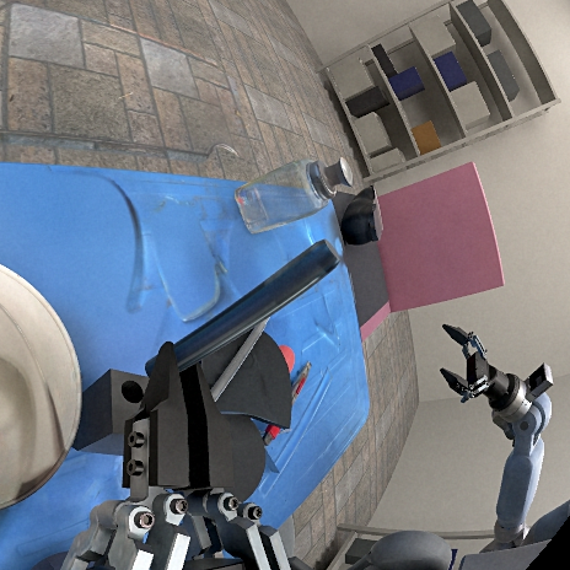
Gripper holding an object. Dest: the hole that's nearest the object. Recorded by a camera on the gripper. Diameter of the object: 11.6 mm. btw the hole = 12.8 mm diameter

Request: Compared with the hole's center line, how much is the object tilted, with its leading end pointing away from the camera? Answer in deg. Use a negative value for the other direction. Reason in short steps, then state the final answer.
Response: If it were straight, the object would be seen about 43° from end-on
It's seen about 45° from end-on
Its rear end leans 45 - 43 = 2° away from the camera, so its leading end points toward the camera
Final answer: -2

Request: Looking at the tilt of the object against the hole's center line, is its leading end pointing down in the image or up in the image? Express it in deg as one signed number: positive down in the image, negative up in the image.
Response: -4

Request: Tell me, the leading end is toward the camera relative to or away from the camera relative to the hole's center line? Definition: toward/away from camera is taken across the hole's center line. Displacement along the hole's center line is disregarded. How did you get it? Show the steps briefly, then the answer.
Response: Leading end at x=155, y=371, hole at x=132, y=391
Gap along the axis ≈ 27.7 mm
Pushed straight in, it lands at x=125, y=393
Its miss has a component of 6.5 px toward the camera
Scale that way ≈ 1.56 px/mm
Offset = 6.5 / 1.56 = 4.2 mm
Final answer: Toward
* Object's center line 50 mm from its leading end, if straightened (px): x=232, y=310
